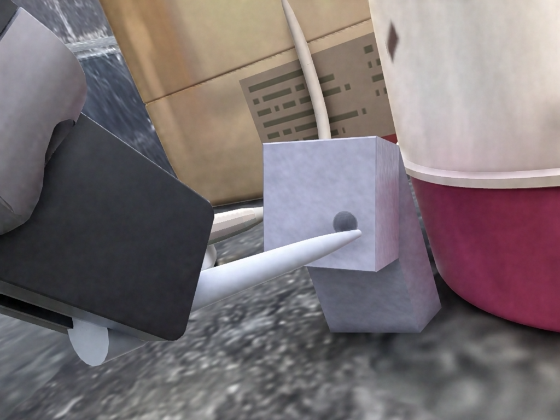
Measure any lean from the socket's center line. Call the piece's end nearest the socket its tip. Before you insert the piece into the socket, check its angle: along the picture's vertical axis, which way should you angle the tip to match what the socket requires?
Down

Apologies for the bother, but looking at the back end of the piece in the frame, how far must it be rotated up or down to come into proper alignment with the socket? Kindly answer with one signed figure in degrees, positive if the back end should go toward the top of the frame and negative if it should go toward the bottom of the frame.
+2°

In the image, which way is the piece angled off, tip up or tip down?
Tip up

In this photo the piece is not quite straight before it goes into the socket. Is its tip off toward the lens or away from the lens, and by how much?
Toward the lens, 8°

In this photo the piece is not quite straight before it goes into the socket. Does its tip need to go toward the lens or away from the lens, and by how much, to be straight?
Away from the lens, 8°

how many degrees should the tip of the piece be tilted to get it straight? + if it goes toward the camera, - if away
-8°

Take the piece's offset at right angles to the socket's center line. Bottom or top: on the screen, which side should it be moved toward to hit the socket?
top

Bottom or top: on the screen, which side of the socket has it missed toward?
bottom

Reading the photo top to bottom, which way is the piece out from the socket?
Toward the bottom

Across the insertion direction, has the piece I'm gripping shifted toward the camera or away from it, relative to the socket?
It has shifted toward the camera.
